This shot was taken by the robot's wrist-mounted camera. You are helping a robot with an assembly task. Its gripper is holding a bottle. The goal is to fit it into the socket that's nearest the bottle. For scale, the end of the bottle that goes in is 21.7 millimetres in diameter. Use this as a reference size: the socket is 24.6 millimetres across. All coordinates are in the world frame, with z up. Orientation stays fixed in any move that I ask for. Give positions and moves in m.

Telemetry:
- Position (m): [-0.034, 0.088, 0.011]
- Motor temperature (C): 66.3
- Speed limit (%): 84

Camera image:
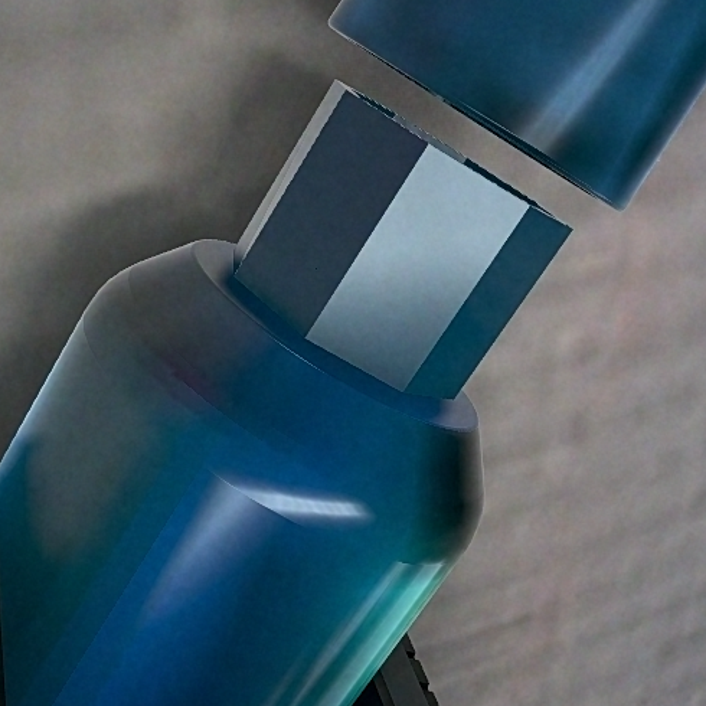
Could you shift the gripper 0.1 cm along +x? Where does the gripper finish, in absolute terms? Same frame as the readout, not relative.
[-0.033, 0.088, 0.011]
